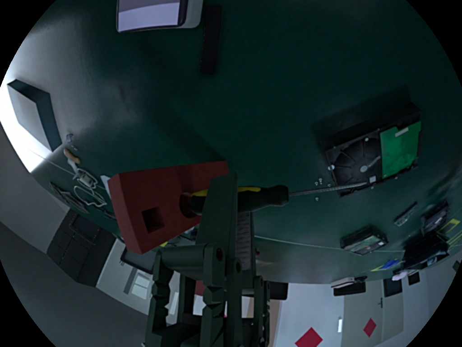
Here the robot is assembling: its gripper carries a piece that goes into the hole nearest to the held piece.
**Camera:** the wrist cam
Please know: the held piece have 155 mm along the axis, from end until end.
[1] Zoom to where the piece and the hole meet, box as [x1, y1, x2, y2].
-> [180, 150, 300, 270]
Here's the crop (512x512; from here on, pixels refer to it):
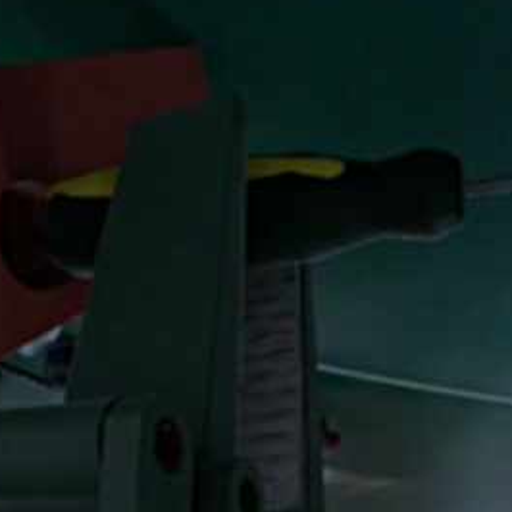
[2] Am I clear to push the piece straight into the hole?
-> No. Tilt the piece's tail end 5° up in the image and 4° closer to the camera, pivoting on its leading end. Shift the piece 2 mm down in the image and 2 mm closer to the camera. Then guide it straight in.
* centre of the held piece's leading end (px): (46, 227)
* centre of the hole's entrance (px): (37, 236)
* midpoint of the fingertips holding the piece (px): (223, 183)
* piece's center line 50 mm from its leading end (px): (245, 212)
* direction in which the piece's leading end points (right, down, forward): [-0.90, 0.14, 0.42]
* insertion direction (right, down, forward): [-0.85, 0.23, 0.47]
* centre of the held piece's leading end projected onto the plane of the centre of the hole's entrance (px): (43, 228)
